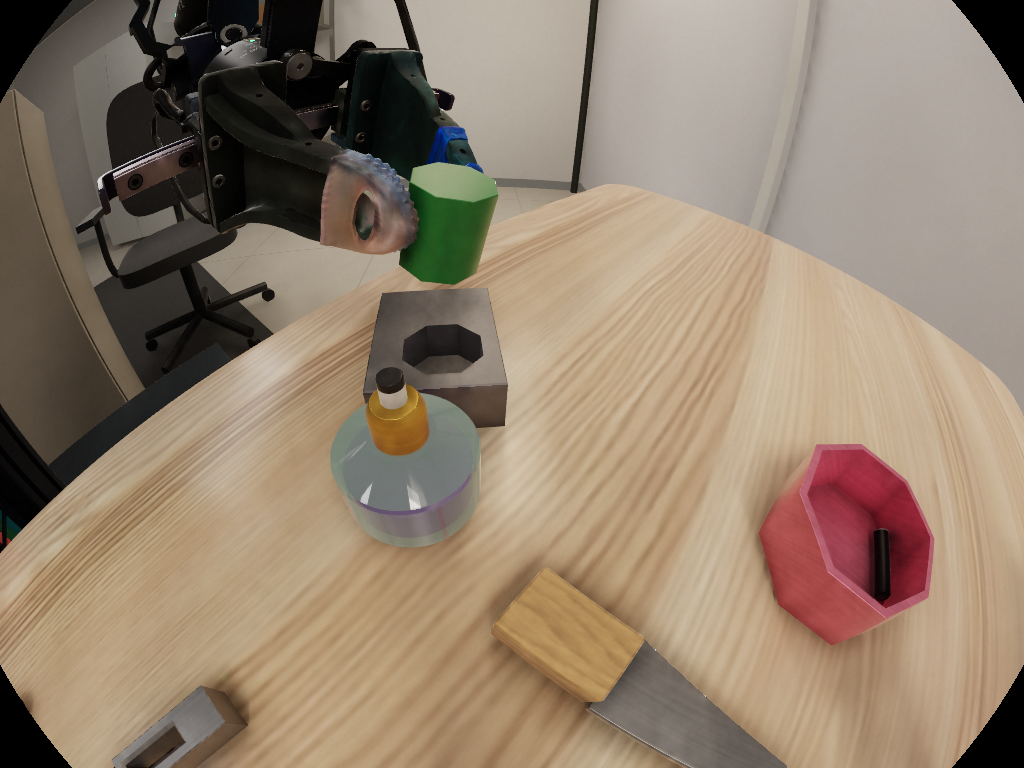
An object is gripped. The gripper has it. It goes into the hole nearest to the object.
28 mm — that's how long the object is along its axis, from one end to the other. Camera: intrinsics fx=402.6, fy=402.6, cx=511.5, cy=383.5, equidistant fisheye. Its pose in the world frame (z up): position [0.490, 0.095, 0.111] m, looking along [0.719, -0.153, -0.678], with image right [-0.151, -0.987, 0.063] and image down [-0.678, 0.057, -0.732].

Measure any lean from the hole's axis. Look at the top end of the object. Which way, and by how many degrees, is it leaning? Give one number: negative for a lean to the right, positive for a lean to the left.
-10°
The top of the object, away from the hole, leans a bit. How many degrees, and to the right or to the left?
10° to the right
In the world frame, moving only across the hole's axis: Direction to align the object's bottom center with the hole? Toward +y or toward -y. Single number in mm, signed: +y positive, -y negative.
0
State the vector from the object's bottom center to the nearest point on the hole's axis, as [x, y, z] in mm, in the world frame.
[0.2, -0.1, 0.0]
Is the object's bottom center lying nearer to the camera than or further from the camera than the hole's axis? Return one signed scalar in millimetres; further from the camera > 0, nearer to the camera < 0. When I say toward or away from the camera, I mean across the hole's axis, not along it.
0
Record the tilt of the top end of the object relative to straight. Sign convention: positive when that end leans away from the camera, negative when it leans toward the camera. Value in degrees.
-11°
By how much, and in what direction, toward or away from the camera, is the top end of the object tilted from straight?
11° toward the camera
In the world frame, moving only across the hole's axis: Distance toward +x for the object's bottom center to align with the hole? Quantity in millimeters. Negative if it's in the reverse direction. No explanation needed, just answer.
0
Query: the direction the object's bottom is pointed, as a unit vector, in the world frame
[0.18, 0.18, -0.97]
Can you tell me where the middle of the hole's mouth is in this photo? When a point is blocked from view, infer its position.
[442, 347]
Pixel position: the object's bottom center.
[438, 259]
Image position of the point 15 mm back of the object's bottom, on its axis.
[446, 219]
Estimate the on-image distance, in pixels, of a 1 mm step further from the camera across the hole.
1.7
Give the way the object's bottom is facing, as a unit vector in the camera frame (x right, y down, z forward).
[-0.27, 0.59, 0.76]
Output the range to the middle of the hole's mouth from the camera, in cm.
14.7 cm
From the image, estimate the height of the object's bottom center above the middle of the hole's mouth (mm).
35
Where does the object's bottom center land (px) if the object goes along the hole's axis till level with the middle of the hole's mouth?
[442, 347]
